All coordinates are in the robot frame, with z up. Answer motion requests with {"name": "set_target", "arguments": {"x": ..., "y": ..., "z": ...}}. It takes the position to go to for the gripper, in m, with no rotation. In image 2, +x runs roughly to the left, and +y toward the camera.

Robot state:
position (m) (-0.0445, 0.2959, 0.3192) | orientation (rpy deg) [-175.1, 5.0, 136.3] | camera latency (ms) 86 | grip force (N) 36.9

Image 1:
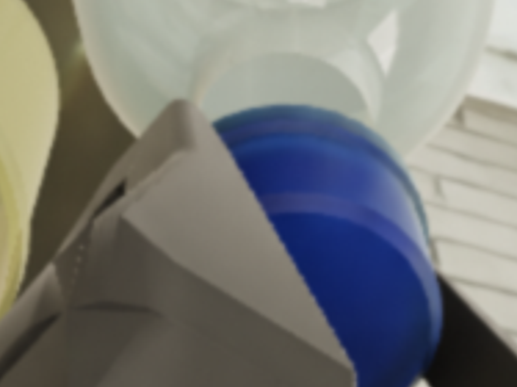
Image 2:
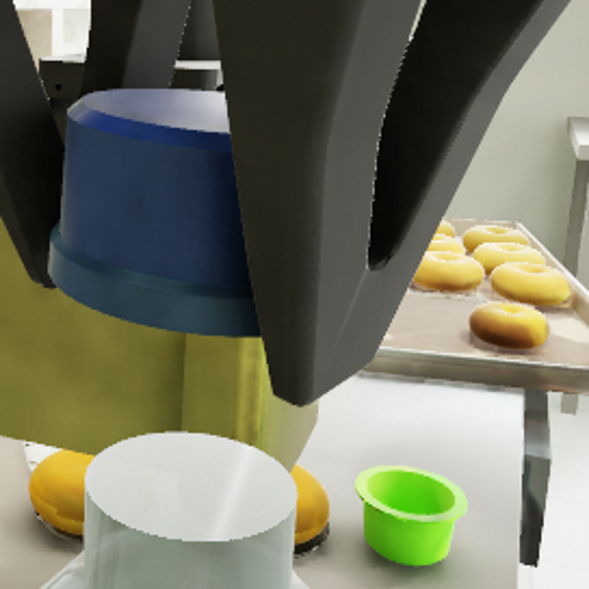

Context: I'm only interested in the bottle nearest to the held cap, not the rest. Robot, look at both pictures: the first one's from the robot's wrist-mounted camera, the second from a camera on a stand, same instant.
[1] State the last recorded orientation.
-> [-175.1, 5.0, 136.3]

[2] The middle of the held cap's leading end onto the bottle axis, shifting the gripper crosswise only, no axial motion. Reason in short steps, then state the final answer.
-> Now at (-0.0445, 0.2959, 0.3192)
Move by (-0.0001, -0.0002, 0.0000)
x: -0.0445 - 0.0001 = -0.0446
y: 0.2959 - 0.0002 = 0.2957
z: 0.3192 + 0.0000 = 0.3192
Final answer: {"name": "set_target", "arguments": {"x": -0.0446, "y": 0.2957, "z": 0.3192}}

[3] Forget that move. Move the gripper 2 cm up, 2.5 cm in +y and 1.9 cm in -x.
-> {"name": "set_target", "arguments": {"x": -0.0635, "y": 0.3209, "z": 0.3392}}
